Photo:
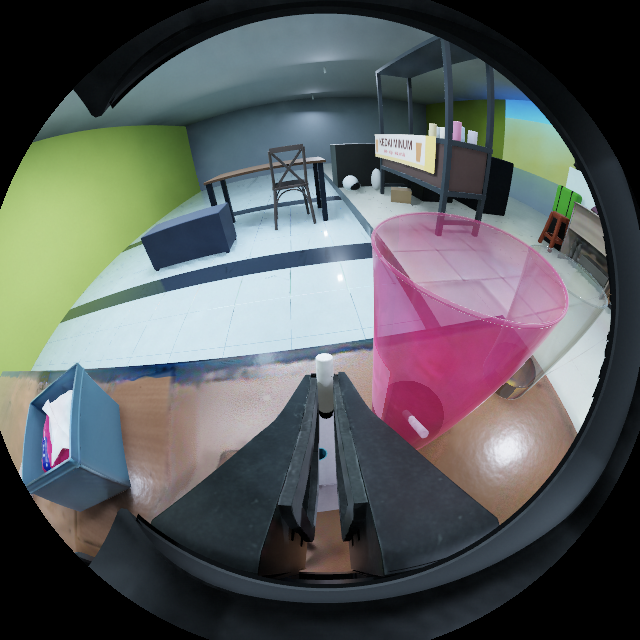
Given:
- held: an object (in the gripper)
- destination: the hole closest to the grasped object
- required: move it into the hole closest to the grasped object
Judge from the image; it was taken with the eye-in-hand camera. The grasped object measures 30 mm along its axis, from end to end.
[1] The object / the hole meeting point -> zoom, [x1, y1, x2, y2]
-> [220, 320, 400, 500]
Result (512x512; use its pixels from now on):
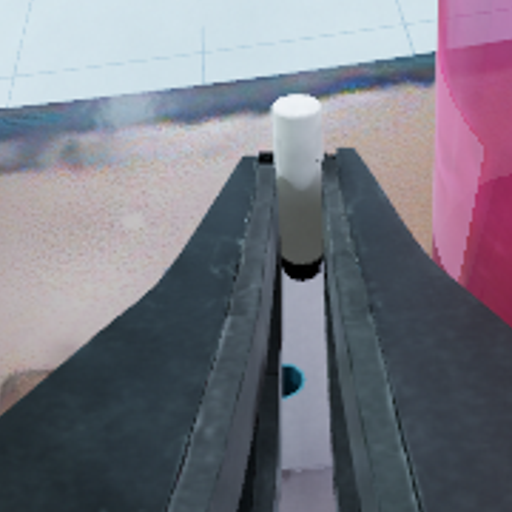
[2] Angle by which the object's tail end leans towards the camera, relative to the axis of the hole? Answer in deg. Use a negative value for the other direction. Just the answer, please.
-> 1
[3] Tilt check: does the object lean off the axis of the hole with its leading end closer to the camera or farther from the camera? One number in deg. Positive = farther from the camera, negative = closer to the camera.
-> 1
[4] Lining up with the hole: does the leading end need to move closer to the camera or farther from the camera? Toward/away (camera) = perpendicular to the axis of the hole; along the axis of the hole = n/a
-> Farther
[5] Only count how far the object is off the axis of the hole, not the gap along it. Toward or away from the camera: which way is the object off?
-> Toward the camera
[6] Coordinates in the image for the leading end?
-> (301, 276)
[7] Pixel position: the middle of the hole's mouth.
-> (281, 381)
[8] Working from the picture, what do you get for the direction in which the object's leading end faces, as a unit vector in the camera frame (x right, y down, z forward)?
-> [0.04, 0.95, 0.30]
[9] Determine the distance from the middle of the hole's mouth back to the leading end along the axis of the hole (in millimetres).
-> 32.2
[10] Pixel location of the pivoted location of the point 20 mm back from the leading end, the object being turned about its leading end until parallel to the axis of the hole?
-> (299, 167)
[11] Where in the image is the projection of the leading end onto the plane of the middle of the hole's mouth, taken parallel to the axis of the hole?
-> (304, 404)
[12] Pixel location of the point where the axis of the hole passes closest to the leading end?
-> (274, 253)
